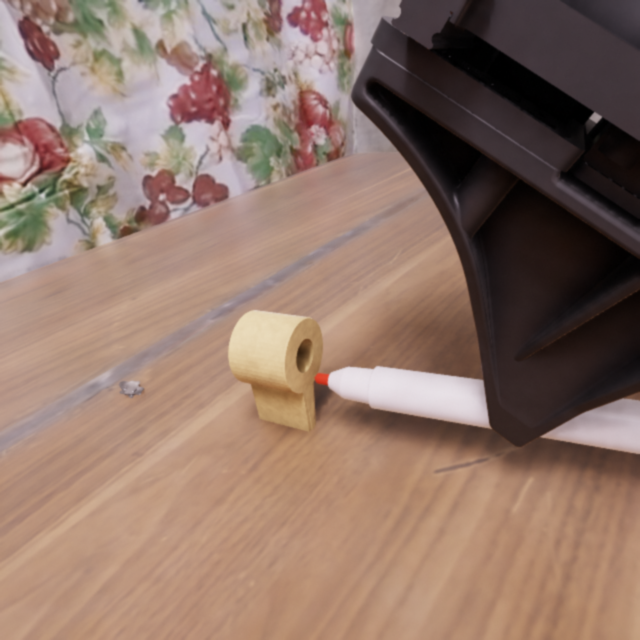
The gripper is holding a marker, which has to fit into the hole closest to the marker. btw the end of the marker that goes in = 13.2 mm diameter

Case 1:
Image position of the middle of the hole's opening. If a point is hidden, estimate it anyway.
[305, 355]
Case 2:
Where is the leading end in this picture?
[313, 377]
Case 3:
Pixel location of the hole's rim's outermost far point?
[313, 357]
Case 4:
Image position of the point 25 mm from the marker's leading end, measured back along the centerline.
[370, 386]
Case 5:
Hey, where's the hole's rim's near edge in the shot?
[296, 353]
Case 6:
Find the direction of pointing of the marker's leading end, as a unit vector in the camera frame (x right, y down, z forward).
[-0.89, -0.08, 0.44]
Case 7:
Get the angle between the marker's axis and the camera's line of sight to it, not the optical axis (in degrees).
64
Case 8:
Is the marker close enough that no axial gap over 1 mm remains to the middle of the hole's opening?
No
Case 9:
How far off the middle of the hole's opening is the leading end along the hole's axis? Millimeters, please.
3.3 mm
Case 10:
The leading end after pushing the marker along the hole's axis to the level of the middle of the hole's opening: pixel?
[307, 376]
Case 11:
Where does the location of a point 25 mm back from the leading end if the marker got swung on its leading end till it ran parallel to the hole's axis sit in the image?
[369, 388]
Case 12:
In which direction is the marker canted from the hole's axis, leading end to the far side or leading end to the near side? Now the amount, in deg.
1° to the near side
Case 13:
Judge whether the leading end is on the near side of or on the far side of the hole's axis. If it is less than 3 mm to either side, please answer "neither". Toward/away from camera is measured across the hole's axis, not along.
Far side
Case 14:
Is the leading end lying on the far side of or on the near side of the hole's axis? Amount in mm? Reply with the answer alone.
5.1 mm to the far side
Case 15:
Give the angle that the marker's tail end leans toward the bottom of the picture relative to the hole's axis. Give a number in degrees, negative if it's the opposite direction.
-2
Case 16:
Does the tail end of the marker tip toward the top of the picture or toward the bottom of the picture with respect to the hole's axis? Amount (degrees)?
2° up
